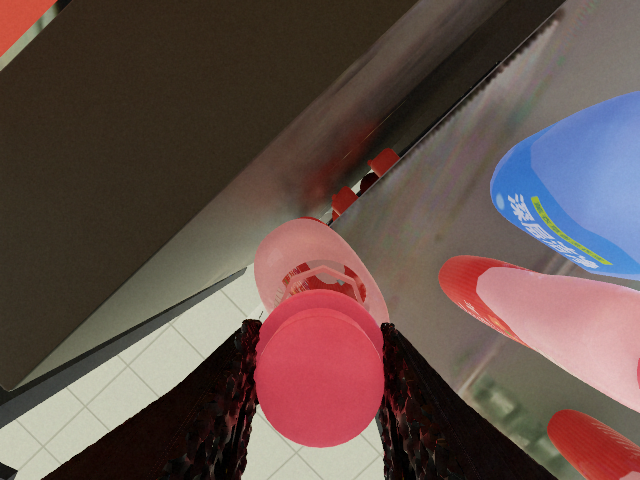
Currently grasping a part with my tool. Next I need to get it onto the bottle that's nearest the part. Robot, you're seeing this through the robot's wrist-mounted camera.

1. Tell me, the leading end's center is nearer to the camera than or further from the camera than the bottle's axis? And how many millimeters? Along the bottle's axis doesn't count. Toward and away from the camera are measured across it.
7.5 mm further
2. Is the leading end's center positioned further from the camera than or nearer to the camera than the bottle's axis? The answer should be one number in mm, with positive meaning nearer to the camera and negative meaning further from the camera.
-7.5
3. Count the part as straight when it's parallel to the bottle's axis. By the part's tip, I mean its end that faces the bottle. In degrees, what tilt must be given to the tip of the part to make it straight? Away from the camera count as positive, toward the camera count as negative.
-7°
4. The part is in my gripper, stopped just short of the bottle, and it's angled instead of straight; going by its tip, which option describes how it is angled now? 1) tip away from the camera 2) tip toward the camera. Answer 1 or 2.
1
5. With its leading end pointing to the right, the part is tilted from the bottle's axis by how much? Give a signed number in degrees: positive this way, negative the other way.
0
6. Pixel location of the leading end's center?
(320,352)
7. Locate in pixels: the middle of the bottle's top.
(321,312)
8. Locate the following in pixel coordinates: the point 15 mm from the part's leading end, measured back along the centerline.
(320,366)
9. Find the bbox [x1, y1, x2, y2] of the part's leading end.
[257, 289, 382, 417]
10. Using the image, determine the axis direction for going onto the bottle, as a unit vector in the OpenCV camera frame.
[0.00, -0.04, 1.00]
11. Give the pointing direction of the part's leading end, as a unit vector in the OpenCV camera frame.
[0.00, 0.09, 1.00]
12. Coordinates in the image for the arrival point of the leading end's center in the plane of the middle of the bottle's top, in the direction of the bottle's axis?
(320,334)
